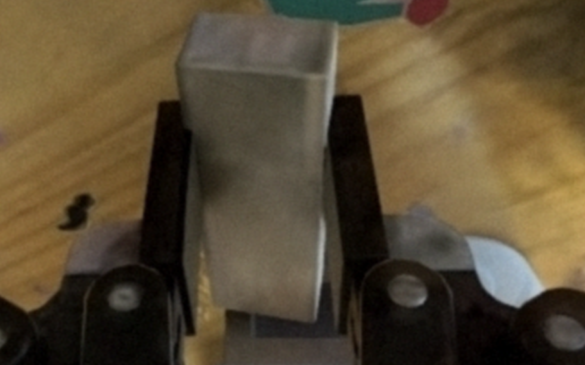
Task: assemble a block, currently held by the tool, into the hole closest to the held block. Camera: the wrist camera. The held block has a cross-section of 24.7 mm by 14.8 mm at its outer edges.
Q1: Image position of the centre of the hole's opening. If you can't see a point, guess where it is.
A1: [304, 309]
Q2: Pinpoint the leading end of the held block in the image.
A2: [267, 289]
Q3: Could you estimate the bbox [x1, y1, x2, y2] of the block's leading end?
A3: [211, 256, 323, 324]
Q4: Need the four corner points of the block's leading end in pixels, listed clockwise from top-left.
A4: [224, 256], [323, 271], [315, 324], [211, 307]
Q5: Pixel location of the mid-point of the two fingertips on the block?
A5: [260, 135]
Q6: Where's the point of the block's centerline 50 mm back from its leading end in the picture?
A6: [261, 148]
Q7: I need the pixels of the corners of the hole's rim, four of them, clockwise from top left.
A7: [251, 283], [355, 281], [362, 337], [251, 338]
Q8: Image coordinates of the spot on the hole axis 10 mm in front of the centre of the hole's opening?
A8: [304, 284]
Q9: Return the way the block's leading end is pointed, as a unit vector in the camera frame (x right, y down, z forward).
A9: [0.10, 0.67, 0.74]
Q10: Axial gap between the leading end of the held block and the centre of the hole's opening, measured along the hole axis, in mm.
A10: 4.1 mm
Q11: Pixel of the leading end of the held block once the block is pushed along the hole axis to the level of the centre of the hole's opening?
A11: [268, 298]
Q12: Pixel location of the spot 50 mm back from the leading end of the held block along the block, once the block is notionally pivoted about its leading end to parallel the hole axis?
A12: [260, 135]
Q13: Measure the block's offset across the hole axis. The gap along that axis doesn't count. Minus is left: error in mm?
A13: -8.7 mm
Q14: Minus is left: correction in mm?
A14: 8.7 mm
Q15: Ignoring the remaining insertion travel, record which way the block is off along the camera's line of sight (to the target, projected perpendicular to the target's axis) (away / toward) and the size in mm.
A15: Away, 3.0 mm
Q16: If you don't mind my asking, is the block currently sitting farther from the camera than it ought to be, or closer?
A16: farther
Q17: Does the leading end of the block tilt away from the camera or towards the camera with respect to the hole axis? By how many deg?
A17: Away, 4°
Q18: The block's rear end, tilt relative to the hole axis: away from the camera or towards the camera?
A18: Towards
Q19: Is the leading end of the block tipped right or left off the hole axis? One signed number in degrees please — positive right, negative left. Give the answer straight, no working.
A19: 0
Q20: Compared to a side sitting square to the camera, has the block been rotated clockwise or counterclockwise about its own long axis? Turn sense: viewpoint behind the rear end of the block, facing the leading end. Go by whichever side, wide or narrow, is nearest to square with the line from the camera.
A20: Clockwise
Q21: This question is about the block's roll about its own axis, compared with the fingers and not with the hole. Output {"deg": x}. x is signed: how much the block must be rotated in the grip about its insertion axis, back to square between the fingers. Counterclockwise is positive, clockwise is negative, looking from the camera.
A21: {"deg": 11}
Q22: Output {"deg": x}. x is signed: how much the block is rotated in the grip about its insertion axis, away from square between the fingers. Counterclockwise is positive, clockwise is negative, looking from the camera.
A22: {"deg": -11}
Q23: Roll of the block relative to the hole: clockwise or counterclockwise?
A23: Clockwise
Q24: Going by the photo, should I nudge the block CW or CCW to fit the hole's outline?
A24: Nudge it 11° CCW.
